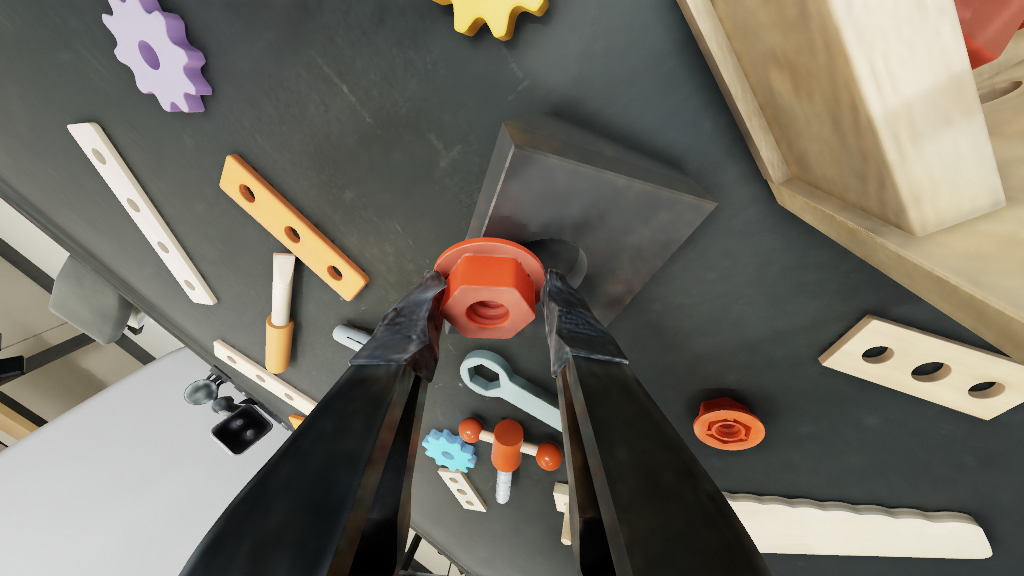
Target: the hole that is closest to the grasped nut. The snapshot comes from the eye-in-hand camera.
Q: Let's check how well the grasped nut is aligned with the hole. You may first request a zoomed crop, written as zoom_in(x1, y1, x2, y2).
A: zoom_in(300, 70, 660, 430)
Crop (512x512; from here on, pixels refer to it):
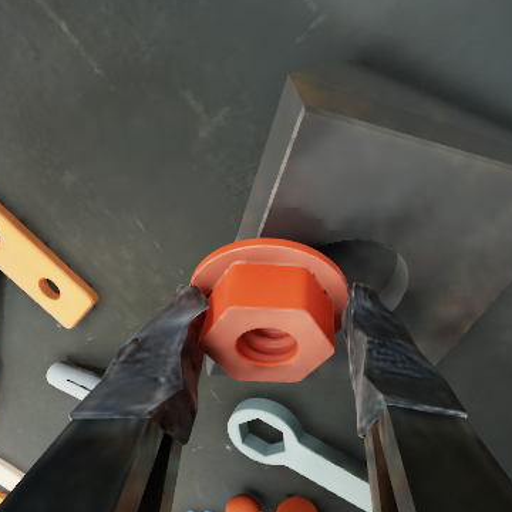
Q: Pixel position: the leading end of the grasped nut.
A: (270, 298)
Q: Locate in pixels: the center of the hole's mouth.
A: (339, 296)
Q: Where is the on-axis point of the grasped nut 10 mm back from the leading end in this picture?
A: (268, 334)
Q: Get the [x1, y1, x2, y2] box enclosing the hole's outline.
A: [267, 239, 408, 342]
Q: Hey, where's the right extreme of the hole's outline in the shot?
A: (408, 275)
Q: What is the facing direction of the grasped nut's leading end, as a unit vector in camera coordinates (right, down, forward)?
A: [0.00, -0.75, 0.66]
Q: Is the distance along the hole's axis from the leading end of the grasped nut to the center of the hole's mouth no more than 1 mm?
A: no
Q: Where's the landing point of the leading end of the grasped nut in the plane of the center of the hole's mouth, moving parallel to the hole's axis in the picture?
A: (263, 268)
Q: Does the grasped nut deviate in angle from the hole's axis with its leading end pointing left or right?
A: right
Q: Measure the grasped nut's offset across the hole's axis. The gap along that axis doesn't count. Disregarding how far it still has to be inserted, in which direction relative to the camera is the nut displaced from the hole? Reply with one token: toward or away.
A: toward
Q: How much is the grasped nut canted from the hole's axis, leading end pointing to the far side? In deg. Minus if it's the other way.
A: 3
